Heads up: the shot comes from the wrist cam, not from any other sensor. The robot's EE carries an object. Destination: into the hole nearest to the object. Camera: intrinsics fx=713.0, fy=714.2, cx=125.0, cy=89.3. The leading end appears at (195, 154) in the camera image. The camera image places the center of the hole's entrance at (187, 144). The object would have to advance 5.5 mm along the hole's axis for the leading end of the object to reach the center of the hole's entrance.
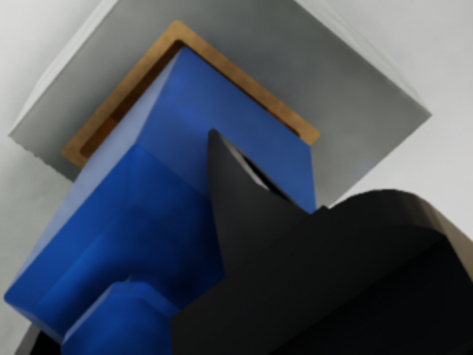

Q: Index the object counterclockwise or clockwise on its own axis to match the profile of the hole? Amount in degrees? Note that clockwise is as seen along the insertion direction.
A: 1.6° clockwise
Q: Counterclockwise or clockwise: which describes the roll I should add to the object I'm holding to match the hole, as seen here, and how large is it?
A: Clockwise, 1.6°.
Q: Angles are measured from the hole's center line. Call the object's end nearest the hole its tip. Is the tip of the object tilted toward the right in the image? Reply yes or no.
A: yes
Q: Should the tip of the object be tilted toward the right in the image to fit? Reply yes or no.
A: no
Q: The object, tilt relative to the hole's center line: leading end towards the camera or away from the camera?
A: away
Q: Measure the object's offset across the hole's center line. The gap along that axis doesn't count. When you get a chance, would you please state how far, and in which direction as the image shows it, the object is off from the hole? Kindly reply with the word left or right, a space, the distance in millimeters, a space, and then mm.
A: right 2 mm
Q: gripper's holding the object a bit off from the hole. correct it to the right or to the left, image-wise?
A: to the left
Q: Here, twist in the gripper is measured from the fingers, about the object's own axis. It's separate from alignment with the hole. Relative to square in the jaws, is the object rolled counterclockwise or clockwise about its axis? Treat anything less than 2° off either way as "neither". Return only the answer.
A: counterclockwise
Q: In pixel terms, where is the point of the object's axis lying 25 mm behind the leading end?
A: (184, 193)
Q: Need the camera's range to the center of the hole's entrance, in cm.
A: 20.8 cm
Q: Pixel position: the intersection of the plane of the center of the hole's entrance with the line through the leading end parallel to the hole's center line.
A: (195, 145)
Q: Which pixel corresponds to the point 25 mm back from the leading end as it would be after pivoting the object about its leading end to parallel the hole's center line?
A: (194, 201)
